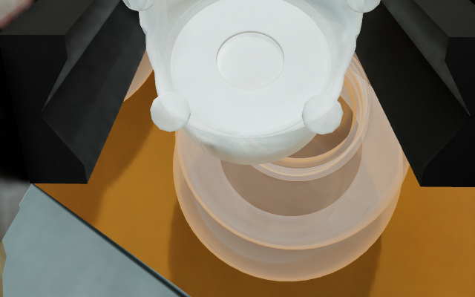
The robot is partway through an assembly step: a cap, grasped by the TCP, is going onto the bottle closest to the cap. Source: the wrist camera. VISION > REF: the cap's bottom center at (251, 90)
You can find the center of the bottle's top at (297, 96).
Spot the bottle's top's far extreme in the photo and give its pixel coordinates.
(300, 29)
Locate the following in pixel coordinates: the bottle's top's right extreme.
(369, 98)
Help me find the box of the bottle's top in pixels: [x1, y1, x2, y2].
[227, 31, 369, 165]
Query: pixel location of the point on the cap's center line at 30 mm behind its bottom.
(248, 19)
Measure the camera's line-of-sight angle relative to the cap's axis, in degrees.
27.2°
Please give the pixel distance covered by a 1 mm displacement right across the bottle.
3.9
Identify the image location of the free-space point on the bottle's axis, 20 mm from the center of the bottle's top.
(302, 70)
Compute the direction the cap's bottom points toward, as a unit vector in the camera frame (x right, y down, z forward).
[0.04, 0.36, 0.93]
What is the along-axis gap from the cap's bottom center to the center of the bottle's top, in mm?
9.8 mm
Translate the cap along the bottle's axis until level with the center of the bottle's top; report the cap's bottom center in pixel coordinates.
(252, 101)
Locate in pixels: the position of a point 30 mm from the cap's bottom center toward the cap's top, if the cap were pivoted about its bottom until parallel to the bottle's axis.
(246, 44)
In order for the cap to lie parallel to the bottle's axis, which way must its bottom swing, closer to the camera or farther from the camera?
Farther
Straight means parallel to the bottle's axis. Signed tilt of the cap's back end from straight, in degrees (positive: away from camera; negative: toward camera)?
+10.0°
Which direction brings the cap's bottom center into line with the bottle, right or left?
Right
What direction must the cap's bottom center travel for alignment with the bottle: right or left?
Right
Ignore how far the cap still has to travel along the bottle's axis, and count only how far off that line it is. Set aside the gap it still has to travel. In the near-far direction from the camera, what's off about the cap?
It's too near the camera.
